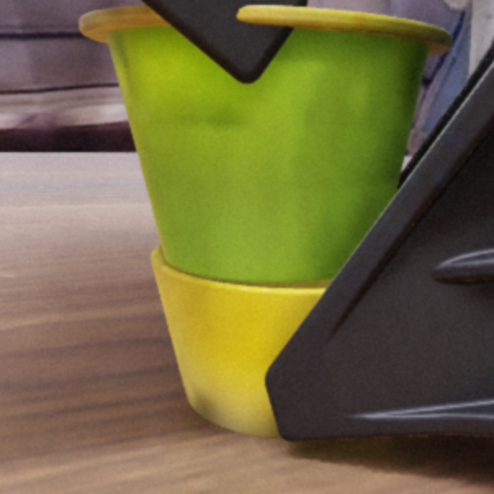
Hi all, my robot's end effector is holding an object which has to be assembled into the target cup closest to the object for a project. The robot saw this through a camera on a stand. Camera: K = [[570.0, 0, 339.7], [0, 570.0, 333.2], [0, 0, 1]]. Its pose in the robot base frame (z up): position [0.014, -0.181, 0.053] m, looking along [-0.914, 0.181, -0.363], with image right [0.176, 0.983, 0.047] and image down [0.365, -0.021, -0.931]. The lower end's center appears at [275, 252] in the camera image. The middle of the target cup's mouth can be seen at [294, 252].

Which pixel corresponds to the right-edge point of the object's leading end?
[382, 253]
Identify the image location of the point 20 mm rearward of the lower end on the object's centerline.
[273, 136]
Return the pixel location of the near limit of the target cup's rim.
[296, 290]
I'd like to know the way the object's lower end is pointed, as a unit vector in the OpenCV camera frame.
[-0.03, 0.93, 0.37]
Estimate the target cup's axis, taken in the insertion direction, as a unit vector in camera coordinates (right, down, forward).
[-0.05, 0.93, 0.36]
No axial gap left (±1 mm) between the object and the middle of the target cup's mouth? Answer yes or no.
Yes
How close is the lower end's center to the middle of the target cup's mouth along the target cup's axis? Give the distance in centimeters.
0.1 cm
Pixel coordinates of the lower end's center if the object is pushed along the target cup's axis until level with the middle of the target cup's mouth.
[275, 256]
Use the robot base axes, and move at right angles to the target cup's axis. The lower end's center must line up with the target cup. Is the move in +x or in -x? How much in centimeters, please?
0.3 cm -x
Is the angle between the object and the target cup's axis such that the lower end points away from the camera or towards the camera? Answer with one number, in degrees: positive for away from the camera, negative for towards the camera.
0.4
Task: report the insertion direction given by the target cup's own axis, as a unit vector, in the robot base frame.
[0.00, 0.00, -1.00]
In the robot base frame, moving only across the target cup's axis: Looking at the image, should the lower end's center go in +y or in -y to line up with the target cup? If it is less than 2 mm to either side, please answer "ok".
+y
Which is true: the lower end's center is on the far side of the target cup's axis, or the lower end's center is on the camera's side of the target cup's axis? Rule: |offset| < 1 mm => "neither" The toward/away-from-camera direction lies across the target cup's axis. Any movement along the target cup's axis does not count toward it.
Camera's side
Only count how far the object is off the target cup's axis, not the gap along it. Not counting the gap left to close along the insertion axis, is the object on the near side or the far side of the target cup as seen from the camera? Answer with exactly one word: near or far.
near
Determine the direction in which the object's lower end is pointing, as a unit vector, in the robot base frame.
[-0.01, 0.02, -1.00]
